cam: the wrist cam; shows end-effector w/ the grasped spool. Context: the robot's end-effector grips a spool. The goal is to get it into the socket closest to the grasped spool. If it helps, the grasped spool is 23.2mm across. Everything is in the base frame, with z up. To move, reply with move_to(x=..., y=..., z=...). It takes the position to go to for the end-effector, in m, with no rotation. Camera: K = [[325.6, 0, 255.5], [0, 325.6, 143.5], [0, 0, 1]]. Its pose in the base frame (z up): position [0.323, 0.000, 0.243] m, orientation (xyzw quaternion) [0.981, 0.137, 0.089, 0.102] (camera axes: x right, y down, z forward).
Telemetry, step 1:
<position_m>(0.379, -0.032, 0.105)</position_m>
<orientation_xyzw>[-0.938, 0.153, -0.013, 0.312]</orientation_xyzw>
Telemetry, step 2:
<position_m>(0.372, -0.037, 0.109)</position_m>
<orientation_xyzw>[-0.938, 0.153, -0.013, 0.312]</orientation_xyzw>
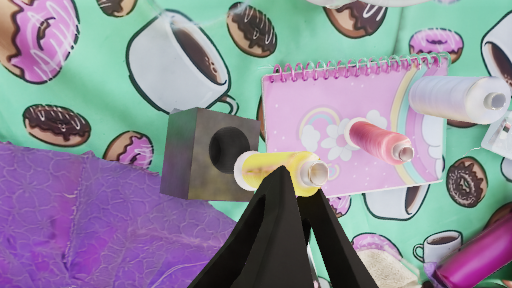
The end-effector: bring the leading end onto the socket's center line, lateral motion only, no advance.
move_to(x=0.358, y=-0.027, z=0.111)
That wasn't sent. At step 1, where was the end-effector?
(0.379, -0.032, 0.105)
